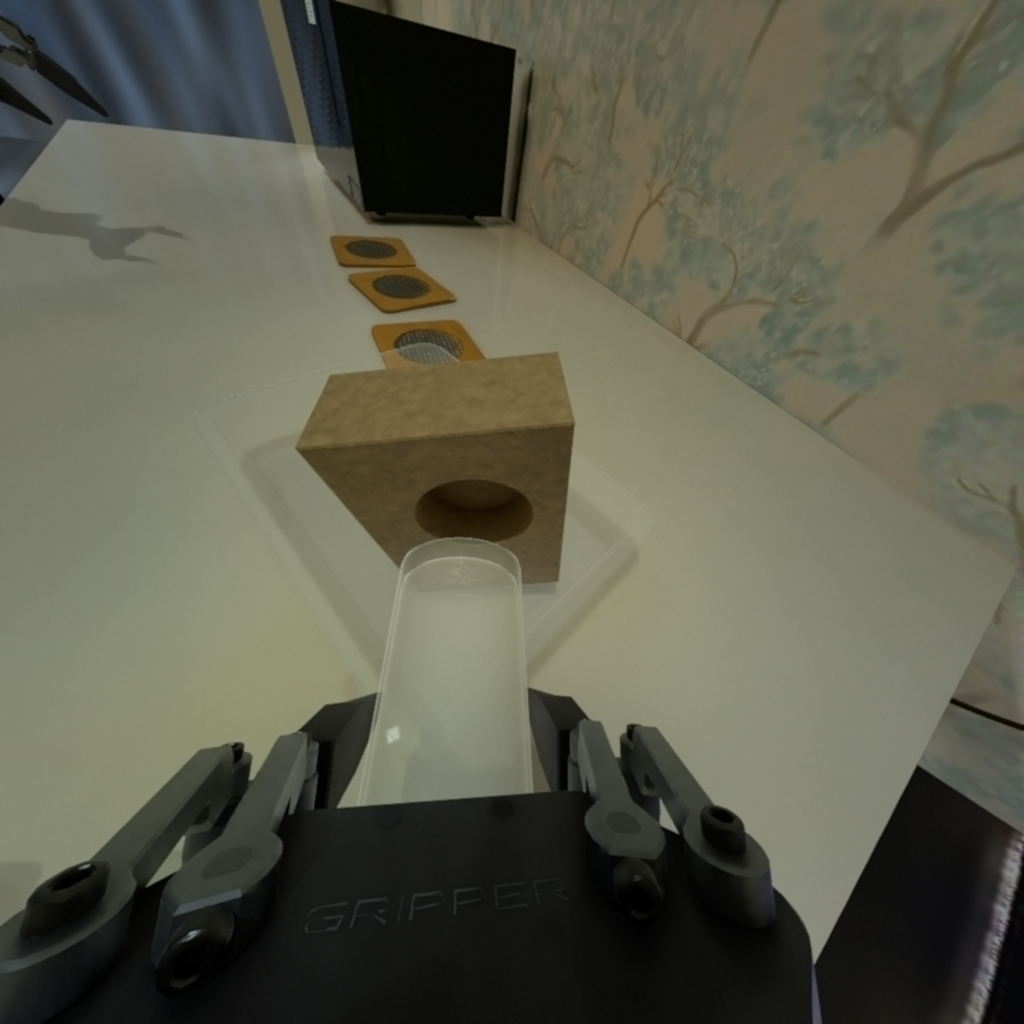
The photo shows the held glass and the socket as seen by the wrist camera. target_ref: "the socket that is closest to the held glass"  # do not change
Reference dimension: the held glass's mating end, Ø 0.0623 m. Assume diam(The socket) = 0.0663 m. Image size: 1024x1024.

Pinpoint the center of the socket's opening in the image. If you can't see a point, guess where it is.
x=475, y=517
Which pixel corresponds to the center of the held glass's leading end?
x=462, y=564
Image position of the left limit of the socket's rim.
x=414, y=516
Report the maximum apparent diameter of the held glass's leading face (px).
112 px
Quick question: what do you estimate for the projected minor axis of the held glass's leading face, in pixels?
51 px
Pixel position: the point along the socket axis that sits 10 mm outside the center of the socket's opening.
x=474, y=533
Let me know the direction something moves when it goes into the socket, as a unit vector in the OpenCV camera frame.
[-0.05, -0.82, 0.57]
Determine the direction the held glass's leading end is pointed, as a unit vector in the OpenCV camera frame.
[-0.04, -0.81, 0.58]
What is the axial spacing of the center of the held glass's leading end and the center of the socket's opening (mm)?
24.9 mm
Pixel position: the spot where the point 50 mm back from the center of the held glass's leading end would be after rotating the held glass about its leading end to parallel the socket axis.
x=458, y=665
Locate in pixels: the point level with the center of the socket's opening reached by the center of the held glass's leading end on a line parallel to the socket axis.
x=464, y=525
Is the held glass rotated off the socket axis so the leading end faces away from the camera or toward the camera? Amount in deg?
Away, 1°
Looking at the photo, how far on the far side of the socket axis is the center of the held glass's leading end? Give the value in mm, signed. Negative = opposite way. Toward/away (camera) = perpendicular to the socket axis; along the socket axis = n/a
8.4
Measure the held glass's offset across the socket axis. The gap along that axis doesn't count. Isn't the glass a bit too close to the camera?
No
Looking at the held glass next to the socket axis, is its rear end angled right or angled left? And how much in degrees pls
Left, 1°
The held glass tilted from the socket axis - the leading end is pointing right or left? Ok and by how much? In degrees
Right, 1°
